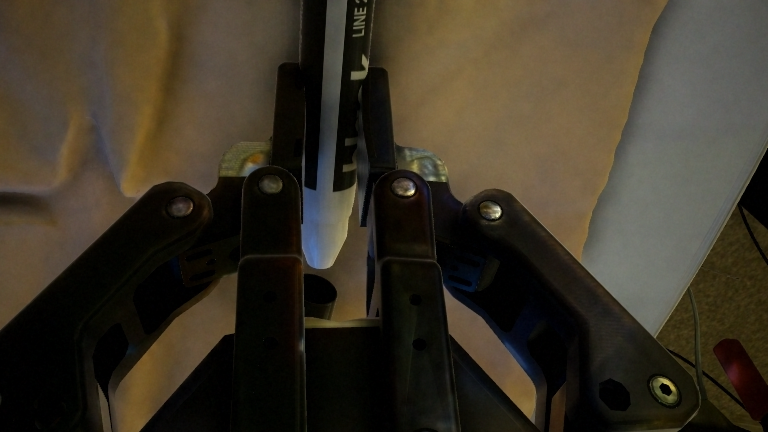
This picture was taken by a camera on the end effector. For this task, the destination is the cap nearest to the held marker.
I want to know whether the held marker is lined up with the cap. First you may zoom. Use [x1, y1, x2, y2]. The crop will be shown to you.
[230, 110, 480, 360]
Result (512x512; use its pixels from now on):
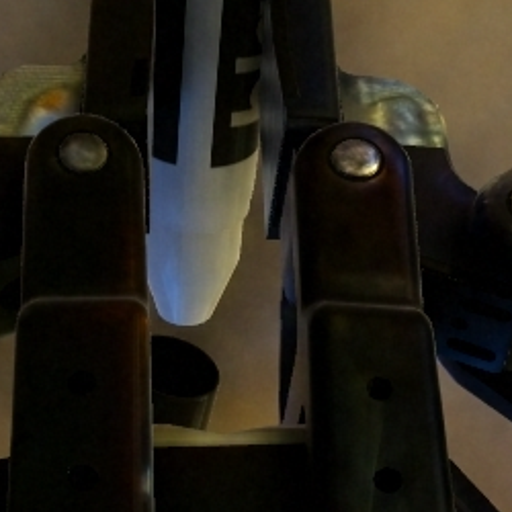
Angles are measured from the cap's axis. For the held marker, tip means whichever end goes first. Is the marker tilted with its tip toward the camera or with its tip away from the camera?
It's tilted 3.4° with its tip away from the camera.
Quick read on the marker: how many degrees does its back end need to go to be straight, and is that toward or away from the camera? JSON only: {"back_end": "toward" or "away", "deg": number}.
{"back_end": "away", "deg": 3.4}
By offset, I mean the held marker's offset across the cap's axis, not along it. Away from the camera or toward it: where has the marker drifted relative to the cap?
Toward it
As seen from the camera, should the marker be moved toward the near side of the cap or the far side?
far
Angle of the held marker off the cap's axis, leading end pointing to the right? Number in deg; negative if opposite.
12.6
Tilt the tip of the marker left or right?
Left
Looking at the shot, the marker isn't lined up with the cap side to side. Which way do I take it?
Right
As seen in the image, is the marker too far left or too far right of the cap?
Too far left
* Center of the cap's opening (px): [171, 366]
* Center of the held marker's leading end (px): [185, 309]
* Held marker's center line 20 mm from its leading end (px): [193, 191]
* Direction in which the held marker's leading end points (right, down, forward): [-0.11, 0.85, 0.52]
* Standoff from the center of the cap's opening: 14.7 mm
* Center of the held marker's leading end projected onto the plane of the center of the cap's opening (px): [157, 386]
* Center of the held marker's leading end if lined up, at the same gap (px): [198, 290]
